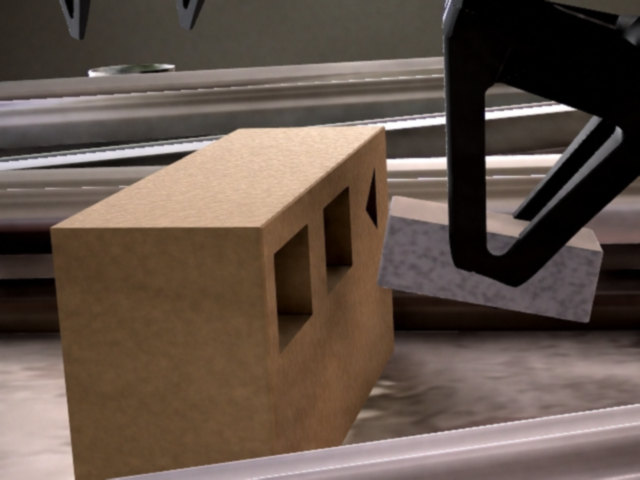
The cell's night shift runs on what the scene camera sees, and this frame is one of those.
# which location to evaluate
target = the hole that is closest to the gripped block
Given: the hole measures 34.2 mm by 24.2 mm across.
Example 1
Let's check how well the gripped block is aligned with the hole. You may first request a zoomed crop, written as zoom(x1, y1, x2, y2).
zoom(260, 10, 640, 390)
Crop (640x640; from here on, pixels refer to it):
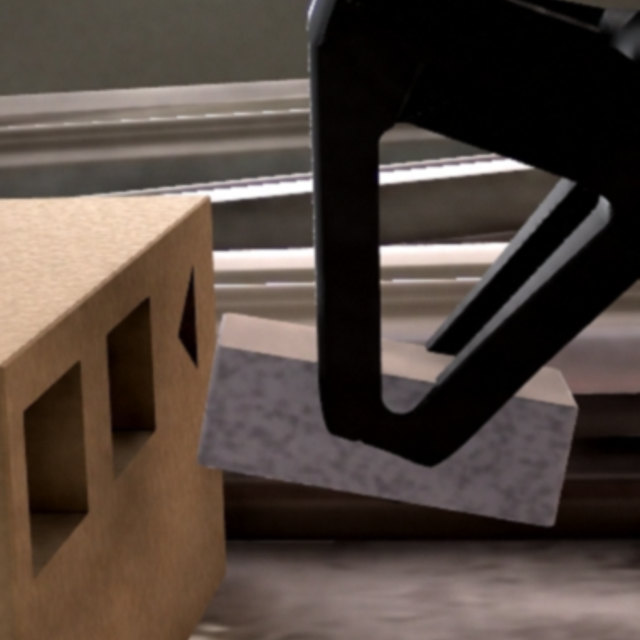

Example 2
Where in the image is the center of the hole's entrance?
(132, 384)

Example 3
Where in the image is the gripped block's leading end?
(209, 385)

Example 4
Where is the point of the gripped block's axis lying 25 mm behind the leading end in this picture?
(359, 411)

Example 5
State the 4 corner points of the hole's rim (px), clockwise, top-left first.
(106, 334), (149, 294), (156, 430), (114, 481)

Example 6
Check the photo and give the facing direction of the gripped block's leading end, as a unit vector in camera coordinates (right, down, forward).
[-0.98, -0.17, 0.06]

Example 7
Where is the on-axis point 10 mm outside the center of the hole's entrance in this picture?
(191, 384)

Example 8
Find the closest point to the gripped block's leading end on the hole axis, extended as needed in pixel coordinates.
(209, 384)

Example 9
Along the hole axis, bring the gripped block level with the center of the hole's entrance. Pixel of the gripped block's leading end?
(132, 386)

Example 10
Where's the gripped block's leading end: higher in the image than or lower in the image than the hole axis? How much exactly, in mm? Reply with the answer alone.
0.2 mm lower

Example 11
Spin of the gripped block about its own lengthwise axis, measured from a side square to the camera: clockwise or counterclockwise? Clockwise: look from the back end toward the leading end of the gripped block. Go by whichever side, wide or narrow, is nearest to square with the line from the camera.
counterclockwise

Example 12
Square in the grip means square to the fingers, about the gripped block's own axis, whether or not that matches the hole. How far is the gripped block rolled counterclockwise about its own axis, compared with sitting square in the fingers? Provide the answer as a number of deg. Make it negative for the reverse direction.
-1

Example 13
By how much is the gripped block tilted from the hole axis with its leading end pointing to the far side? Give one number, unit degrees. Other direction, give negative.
-10

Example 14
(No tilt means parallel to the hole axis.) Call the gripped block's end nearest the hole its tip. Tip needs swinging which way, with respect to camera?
Away from the camera.

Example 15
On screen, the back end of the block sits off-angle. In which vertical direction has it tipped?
Down

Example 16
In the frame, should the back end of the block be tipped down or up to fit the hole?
up
